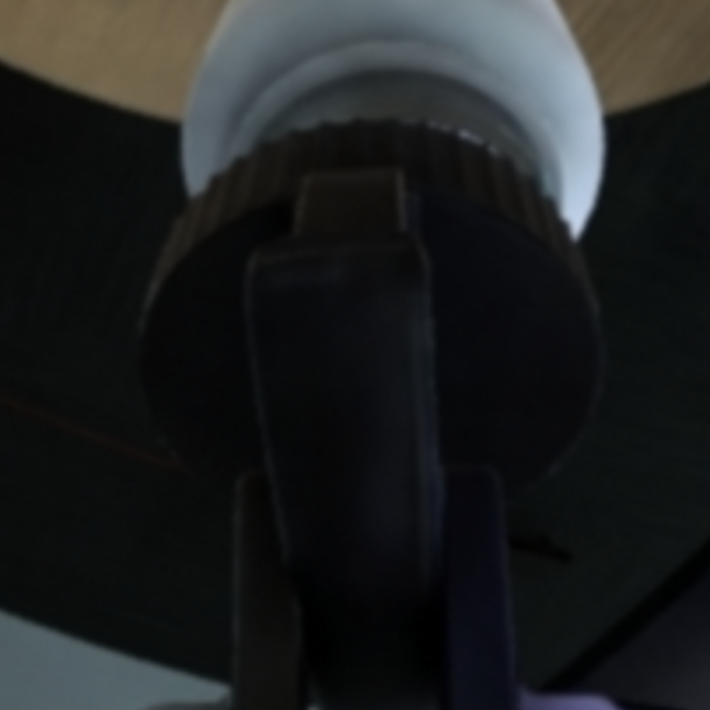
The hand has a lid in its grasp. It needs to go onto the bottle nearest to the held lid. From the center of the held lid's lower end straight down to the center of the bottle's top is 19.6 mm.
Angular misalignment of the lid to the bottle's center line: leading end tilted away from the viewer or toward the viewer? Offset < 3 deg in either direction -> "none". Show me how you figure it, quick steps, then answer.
If it were straight, the lid would be seen about 37° from end-on
It's seen about 37° from end-on
Its rear end leans 37 - 37 = 0°
=> none
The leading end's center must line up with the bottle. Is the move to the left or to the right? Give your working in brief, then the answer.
Leading end at [371, 307], bottle at [394, 257]
Gap along the axis ≈ 19.6 mm
Pushed straight on, it lands at [373, 241]
Its miss has a component of 21.8 px to the left
Scale that way ≈ 5.58 px/mm
Offset = 21.8 / 5.58 = 3.9 mm
=> Right
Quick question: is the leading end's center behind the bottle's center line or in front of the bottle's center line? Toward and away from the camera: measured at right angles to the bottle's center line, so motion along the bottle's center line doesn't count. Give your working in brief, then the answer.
Leading end at [371, 307], bottle at [394, 257]
Gap along the axis ≈ 19.6 mm
Pushed straight on, it lands at [373, 241]
Its miss has a component of 16.8 px toward the viewer
Scale that way ≈ 4.6 px/mm
Offset = 16.8 / 4.6 = 3.7 mm
=> In front
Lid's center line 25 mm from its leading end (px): [372, 411]
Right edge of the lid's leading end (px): [582, 301]
